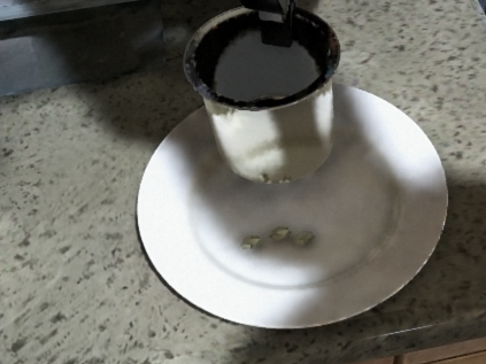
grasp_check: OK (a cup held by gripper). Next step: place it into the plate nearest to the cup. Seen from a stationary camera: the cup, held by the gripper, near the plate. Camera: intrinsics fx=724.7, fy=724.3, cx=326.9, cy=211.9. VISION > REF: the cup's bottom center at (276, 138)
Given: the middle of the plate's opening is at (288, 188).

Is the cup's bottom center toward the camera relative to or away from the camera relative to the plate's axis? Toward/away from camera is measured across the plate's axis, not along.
Away
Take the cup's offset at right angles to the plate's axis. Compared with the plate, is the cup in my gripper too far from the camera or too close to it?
It's too far from the camera.
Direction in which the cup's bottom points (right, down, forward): [0.05, 0.58, 0.81]
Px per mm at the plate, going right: 1.4
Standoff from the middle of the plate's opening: 17.2 mm
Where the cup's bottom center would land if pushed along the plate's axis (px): (278, 154)
